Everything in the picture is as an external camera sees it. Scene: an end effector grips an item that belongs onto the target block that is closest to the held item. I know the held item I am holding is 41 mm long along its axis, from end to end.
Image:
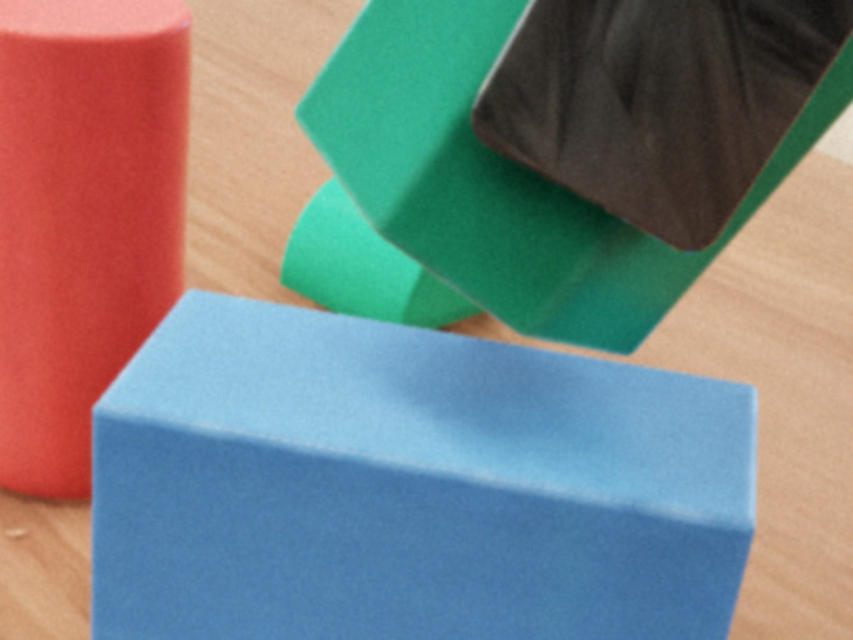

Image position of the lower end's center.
(473, 212)
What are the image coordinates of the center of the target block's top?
(443, 392)
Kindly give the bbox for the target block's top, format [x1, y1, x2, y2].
[85, 284, 762, 525]
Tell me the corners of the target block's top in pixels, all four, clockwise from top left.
(186, 284), (762, 380), (759, 525), (85, 405)
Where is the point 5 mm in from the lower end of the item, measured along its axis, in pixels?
(504, 171)
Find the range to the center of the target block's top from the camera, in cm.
15.6 cm
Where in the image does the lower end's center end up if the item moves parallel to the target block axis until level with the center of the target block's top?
(455, 362)
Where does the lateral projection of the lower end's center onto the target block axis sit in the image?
(461, 238)
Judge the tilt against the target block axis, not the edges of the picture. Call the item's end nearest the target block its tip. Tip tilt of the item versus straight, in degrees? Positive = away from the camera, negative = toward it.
+2°
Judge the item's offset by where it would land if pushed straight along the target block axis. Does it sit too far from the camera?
Yes.
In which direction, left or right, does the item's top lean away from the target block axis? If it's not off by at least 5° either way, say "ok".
right
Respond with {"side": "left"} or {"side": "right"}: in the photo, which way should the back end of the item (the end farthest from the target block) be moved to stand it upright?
{"side": "left"}
